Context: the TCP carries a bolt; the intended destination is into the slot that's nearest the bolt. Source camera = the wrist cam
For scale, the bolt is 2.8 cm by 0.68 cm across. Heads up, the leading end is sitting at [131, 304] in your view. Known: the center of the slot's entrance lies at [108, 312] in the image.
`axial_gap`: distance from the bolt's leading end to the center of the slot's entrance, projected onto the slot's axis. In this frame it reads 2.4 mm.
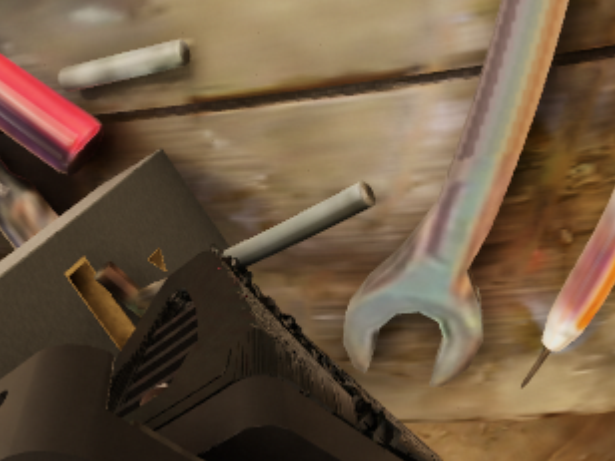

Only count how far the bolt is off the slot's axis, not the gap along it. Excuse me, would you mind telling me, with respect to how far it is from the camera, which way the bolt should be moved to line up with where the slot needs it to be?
Nearer the camera
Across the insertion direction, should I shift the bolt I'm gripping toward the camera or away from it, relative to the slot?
I should shift it toward the camera.
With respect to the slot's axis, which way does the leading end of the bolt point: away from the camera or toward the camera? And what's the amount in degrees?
Away, 7 deg
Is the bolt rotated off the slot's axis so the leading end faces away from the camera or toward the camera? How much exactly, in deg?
Away, 7 deg
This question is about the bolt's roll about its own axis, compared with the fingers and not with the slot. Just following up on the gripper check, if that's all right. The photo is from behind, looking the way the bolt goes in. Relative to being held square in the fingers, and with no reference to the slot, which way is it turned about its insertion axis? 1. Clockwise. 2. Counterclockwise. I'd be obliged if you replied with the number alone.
1
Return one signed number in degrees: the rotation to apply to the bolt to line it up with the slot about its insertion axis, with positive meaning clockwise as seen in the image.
15
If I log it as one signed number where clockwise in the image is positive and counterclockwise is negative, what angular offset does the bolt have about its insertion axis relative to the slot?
-15°
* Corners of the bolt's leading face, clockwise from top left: [99, 266], [169, 325], [163, 339], [91, 280]
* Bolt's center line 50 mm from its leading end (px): [261, 246]
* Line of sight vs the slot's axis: 45 deg
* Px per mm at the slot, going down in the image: 3.6
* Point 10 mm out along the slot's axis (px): [133, 302]
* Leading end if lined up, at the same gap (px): [114, 310]
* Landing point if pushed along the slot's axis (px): [125, 306]
